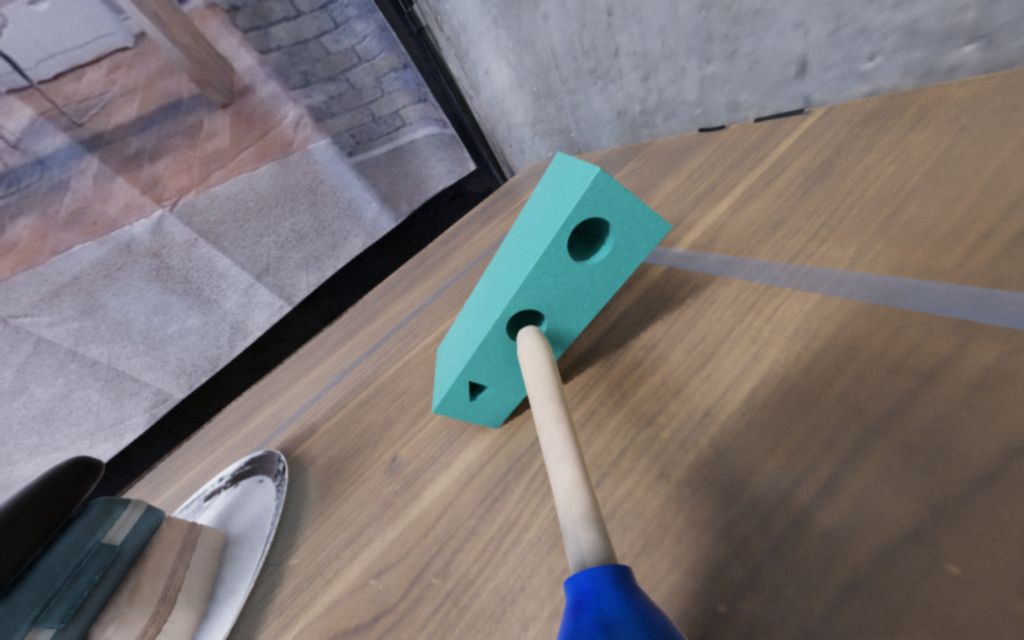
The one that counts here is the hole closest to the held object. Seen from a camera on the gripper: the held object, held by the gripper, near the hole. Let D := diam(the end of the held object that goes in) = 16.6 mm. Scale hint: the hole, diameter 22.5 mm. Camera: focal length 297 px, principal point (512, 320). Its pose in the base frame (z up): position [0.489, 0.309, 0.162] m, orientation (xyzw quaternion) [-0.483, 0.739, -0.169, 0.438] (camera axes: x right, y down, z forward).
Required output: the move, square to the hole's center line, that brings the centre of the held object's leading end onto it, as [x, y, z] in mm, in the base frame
[0.0, 0.2, 0.2]
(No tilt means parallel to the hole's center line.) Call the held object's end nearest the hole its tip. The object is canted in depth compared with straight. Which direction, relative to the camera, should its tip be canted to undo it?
Toward the camera
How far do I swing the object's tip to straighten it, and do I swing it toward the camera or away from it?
2°, toward the camera
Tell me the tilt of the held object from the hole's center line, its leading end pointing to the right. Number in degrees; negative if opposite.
1
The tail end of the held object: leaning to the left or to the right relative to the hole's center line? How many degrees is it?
1° left
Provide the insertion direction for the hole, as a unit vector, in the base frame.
[1.00, 0.00, 0.00]
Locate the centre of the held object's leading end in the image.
(529, 333)
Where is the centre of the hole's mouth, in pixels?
(526, 327)
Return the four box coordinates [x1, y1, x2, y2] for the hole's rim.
[506, 309, 547, 343]
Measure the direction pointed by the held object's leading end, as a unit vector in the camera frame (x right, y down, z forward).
[-0.12, -0.55, 0.83]
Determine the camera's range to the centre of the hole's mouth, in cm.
16.0 cm
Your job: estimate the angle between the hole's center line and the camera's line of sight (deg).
38
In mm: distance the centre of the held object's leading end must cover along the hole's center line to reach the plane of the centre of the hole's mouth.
6 mm
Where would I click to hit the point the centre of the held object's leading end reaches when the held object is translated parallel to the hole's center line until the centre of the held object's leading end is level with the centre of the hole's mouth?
(527, 327)
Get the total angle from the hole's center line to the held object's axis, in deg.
2
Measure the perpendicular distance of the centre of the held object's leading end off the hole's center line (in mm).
0
